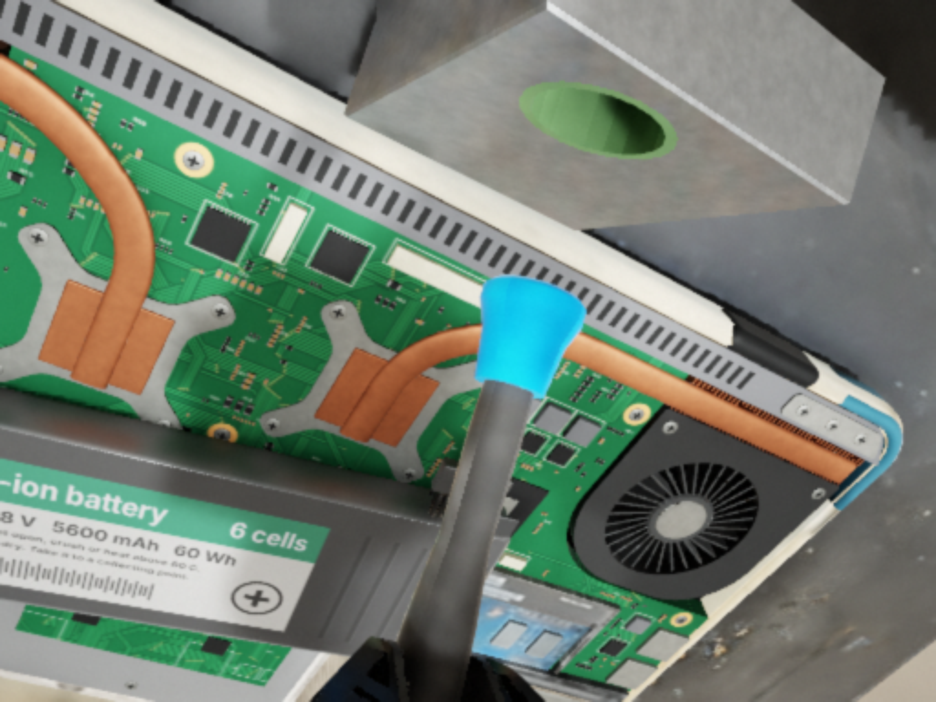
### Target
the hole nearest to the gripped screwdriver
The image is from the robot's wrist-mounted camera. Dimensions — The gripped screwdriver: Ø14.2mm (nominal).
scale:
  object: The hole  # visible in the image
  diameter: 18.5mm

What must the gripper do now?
Swing the gripped screwdriver's tail end 5.2 degrees further from the camera, pivoting on its leading end. Shift the gripped screwdriver 2.6 mm nearer to the camera. Then guide it straight in.

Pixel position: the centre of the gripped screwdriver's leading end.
[536, 292]

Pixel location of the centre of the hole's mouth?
[596, 123]

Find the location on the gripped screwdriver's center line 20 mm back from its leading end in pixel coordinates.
[495, 434]

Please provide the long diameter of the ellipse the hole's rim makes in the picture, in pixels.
139

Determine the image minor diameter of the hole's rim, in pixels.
56

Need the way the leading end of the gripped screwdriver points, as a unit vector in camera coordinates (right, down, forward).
[0.29, -0.94, 0.17]

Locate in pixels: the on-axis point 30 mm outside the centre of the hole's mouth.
[529, 335]

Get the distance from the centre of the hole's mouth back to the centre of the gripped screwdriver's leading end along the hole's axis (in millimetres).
23.8

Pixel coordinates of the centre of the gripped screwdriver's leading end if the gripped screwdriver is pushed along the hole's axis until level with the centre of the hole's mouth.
[588, 129]

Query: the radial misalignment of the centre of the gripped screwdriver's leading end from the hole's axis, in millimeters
2.7
